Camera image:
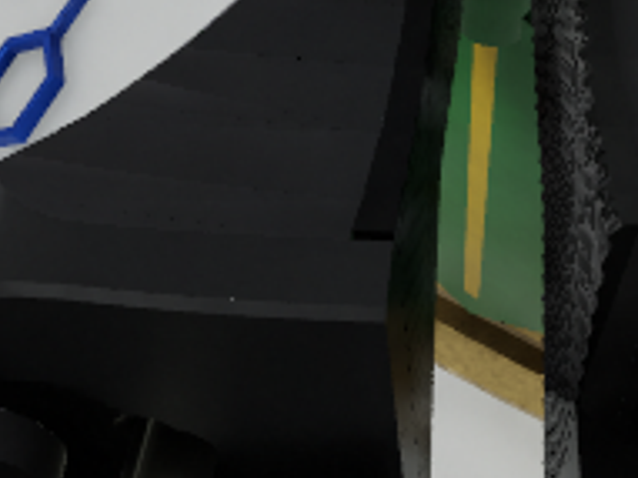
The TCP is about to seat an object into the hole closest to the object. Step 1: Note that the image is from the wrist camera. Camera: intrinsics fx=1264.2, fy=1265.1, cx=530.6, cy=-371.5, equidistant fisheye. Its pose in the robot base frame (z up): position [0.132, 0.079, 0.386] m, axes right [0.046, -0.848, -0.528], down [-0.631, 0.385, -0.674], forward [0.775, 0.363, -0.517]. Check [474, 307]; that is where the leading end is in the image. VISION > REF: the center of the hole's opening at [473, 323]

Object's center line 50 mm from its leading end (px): [480, 213]
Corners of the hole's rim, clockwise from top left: [405, 269], [556, 350], [541, 376], [390, 294]
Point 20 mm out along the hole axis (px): [472, 315]
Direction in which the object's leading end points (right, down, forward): [-0.06, 0.74, 0.67]
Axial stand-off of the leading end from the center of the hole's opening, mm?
Hard to tell from nearly end-on: about 0 to 26 mm. A side view would help.
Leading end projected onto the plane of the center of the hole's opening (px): [474, 310]
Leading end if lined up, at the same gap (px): [473, 320]
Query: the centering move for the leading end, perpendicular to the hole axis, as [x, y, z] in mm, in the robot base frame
[-2.4, 0.5, -0.5]
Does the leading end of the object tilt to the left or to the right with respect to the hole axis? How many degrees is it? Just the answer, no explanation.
Left, 0.9°
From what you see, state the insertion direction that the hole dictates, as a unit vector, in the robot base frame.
[0.26, 0.55, -0.79]
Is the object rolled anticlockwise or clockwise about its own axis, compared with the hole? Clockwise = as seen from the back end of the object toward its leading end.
Clockwise
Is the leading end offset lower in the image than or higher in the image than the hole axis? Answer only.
Higher
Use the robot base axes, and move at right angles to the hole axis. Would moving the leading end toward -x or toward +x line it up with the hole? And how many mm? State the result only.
-x, 2.4 mm
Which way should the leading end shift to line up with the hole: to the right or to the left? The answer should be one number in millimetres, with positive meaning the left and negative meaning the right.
0.3
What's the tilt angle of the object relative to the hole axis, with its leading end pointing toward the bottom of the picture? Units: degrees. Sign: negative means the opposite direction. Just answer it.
11.6
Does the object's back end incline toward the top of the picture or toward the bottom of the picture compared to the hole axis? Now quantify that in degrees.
Up, 11.6°
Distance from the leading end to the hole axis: 2.5 mm
